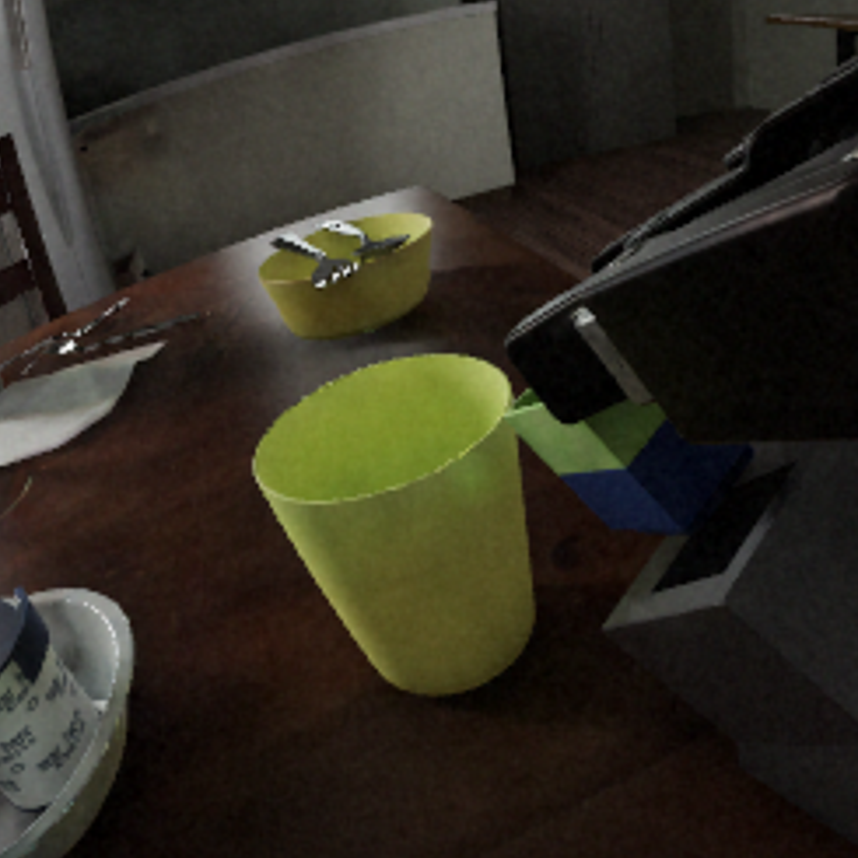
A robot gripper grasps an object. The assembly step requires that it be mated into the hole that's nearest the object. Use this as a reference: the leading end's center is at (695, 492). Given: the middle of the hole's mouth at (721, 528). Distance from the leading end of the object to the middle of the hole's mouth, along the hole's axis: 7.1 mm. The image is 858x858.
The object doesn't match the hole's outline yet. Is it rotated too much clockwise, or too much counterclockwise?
It's rotated too much clockwise.
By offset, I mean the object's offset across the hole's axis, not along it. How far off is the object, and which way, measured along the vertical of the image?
1.9 mm toward the top
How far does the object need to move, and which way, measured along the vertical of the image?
1.9 mm toward the bottom
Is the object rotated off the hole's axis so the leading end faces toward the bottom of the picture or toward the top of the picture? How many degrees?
down, 4 degrees
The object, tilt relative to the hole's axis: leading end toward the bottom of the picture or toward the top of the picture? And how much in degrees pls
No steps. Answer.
down, 4 degrees
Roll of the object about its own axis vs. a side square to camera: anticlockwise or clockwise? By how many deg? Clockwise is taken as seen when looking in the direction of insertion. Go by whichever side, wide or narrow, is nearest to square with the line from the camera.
anticlockwise, 27 degrees
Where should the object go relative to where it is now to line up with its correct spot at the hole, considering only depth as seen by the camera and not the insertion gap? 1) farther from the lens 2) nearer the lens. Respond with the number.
2
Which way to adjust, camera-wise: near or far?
Near.
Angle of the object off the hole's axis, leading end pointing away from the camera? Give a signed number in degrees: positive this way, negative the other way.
11
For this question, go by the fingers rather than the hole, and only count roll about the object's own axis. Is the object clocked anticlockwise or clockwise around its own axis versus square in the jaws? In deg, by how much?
clockwise, 19 degrees
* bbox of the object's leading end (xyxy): [634, 448, 761, 536]
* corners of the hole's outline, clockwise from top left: (719, 493), (798, 459), (724, 573), (649, 594)
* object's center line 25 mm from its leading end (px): (627, 416)
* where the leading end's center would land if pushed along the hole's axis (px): (716, 512)
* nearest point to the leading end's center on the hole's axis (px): (699, 507)
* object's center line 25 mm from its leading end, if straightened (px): (619, 418)
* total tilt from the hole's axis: 12 degrees
